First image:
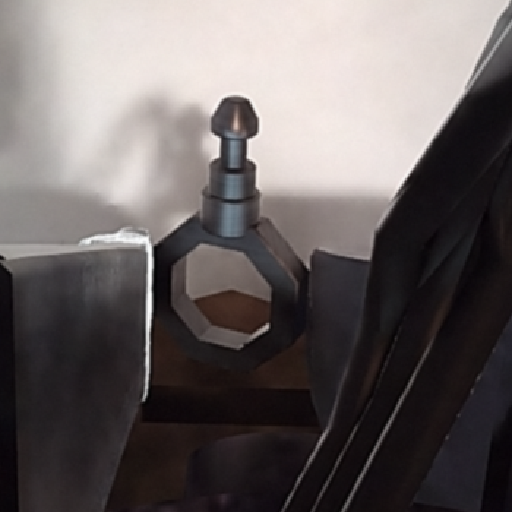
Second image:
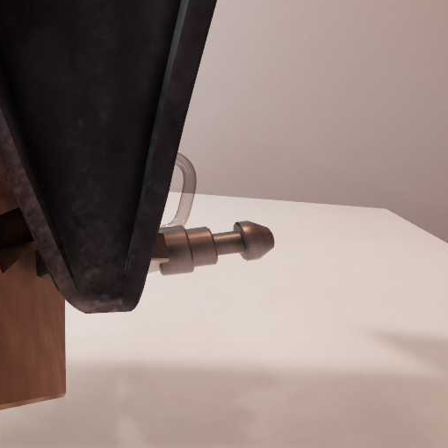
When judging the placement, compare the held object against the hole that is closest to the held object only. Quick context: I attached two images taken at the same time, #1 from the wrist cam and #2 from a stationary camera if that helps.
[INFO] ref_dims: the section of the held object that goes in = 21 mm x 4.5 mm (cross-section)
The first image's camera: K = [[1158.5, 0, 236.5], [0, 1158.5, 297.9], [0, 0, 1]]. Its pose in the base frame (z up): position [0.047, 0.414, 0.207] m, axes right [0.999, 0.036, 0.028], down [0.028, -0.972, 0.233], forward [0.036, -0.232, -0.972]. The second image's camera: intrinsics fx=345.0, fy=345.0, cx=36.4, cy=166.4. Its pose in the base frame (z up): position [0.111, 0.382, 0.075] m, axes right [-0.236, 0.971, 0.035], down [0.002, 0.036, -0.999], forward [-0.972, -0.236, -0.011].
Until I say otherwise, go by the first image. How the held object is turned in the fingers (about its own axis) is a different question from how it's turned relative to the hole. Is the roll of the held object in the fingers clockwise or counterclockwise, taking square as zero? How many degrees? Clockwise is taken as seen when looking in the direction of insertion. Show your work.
Across its leading end, its midline runs from x=184, y=350 to x=263, y=369
Square in the fingers, that would run from x=180, y=358 to x=266, y=361
So it's rolled about 25° clockwise
Answer: 25 degrees clockwise

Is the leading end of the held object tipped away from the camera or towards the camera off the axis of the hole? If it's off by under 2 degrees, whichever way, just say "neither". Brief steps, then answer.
If it were straight, the held object would be seen about 54° from end-on
It's seen about 60° from end-on
Its tail end leans 60 - 54 = 6° away from the camera, so its leading end points towards the camera
Answer: Towards

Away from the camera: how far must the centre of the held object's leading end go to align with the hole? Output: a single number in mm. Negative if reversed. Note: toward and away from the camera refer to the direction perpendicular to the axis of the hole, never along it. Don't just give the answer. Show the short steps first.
The first image: leading end at x=223, y=359, hole at x=233, y=405
The second image: leading end at x=43, y=266, hole at x=18, y=231
Let g be the gap along the axis, d the offset away from the first image's camera, and s the offset to the right in the first image
s ≈ -1.5 mm
In the first image it looks 6.1 mm out along the axis: 0.79 g + 0.62 d = 6.1
In the second image it looks 7.1 mm across the axis (down is positive): 1.0 d + 0.06 s = 7.1
Solving: g = 2.1 mm, d = 7.2 mm
Answer: -7.2

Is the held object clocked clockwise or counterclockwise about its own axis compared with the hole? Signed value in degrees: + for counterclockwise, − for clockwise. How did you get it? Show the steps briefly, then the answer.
Across its leading end, its midline runs from x=184, y=350 to x=263, y=369
Matched to the hole, that would run from x=180, y=358 to x=266, y=361
So it's rolled about 24° clockwise
Answer: -24

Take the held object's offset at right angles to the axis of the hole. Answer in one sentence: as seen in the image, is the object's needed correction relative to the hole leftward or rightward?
Its needed correction is rightward.

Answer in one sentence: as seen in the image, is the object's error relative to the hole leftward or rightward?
Its error is leftward.

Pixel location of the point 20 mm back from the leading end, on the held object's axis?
x=230, y=223

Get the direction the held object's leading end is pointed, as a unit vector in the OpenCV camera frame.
[-0.05, 0.89, 0.45]

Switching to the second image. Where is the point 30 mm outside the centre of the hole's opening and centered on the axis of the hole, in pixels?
x=192, y=183

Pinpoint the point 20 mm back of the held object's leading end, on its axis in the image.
x=159, y=251

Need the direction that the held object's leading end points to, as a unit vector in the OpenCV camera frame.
[-0.95, 0.19, 0.24]

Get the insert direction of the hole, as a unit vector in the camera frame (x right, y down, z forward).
[-0.93, 0.30, 0.23]

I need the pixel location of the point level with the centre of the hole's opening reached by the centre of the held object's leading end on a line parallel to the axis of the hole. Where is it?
x=32, y=269

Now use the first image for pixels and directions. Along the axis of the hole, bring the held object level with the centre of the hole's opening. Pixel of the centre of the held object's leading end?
x=223, y=372
